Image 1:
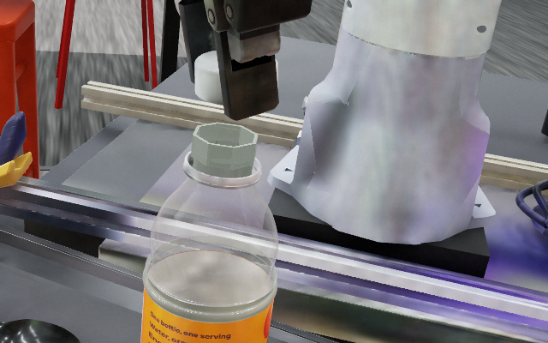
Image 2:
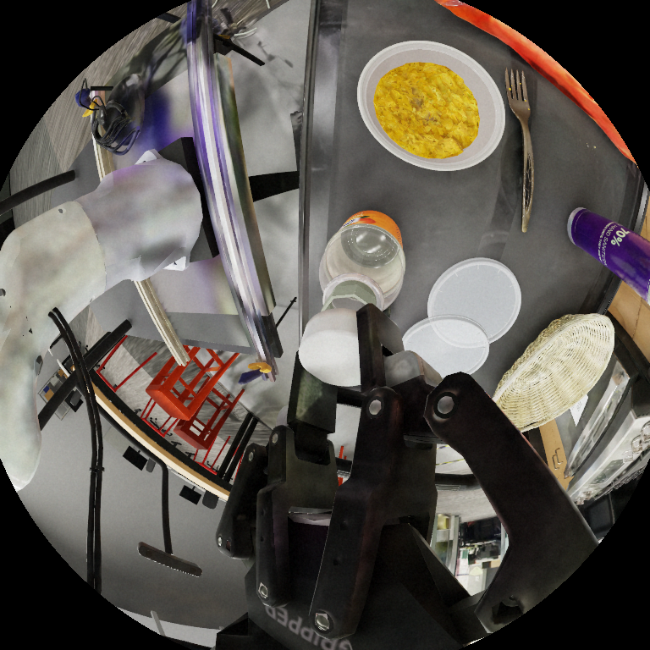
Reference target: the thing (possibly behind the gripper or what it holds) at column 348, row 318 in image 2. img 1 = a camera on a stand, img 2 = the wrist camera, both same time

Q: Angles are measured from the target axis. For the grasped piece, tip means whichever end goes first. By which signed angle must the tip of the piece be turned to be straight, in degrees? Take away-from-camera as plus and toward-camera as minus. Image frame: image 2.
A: +4°
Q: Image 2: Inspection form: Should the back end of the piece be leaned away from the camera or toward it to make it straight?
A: The back end should be leaned 4° toward the camera.
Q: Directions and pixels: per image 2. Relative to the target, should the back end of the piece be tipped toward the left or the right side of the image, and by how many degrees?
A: Toward the left side, 4 degrees
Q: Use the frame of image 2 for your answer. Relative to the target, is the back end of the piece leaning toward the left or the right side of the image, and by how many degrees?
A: Toward the right side, 4 degrees
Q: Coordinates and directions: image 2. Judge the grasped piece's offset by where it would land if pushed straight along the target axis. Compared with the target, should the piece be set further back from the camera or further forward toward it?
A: Further back
